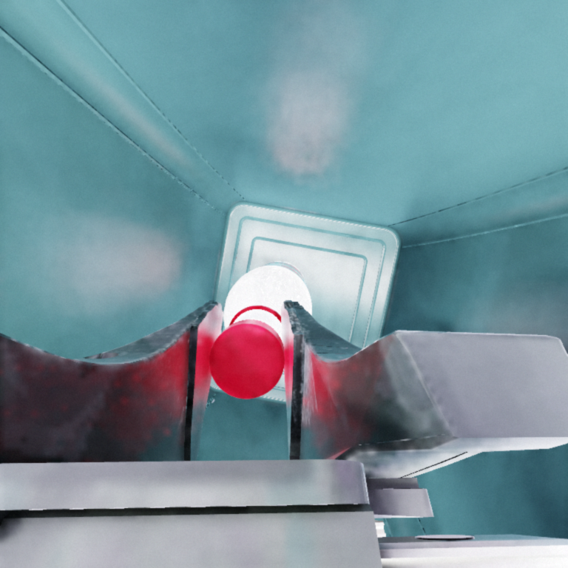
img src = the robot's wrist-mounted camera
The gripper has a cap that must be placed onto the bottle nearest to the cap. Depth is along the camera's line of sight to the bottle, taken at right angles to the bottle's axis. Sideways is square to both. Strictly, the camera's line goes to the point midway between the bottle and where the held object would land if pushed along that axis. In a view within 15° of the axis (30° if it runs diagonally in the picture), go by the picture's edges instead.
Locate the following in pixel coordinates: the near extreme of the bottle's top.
(264, 320)
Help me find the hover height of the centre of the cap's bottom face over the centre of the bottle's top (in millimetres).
7.7 mm
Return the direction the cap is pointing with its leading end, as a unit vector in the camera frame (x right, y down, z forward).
[-0.02, 0.00, 1.00]
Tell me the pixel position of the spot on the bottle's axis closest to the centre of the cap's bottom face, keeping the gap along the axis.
(251, 348)
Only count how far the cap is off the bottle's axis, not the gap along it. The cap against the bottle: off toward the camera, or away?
away
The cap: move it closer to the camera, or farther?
Closer
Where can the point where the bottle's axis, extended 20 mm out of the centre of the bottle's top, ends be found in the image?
(247, 358)
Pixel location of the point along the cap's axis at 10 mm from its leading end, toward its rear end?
(247, 360)
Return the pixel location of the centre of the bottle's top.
(253, 343)
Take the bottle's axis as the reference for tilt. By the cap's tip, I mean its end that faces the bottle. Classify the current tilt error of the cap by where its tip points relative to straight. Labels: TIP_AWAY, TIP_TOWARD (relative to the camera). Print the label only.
TIP_AWAY
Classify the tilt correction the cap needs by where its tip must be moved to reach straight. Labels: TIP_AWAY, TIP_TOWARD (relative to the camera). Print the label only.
TIP_TOWARD
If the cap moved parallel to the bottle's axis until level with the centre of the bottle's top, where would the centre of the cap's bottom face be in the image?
(252, 348)
